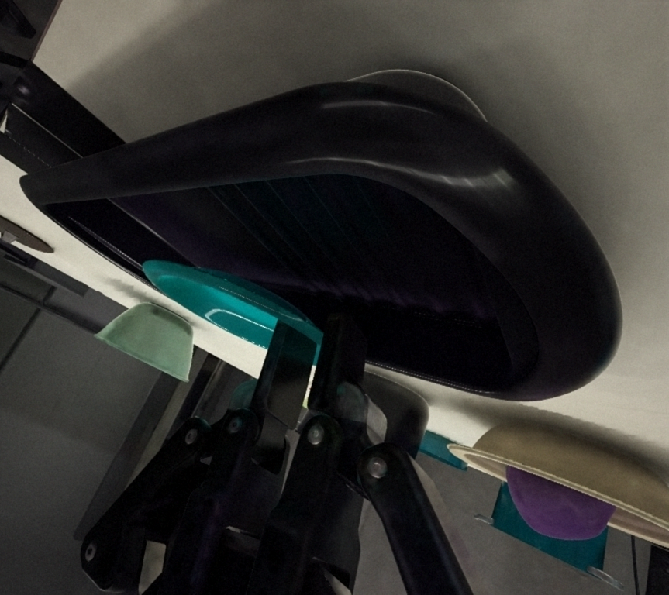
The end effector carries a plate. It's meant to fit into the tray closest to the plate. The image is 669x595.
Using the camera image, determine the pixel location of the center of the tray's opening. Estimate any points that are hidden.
x=235, y=288
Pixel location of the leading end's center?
x=254, y=301
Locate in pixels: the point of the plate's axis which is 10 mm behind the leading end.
x=244, y=320
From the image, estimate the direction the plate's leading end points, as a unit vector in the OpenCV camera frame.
[0.42, -0.87, 0.27]
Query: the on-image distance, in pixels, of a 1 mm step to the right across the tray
2.2
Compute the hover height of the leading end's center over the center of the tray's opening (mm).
1.4 mm
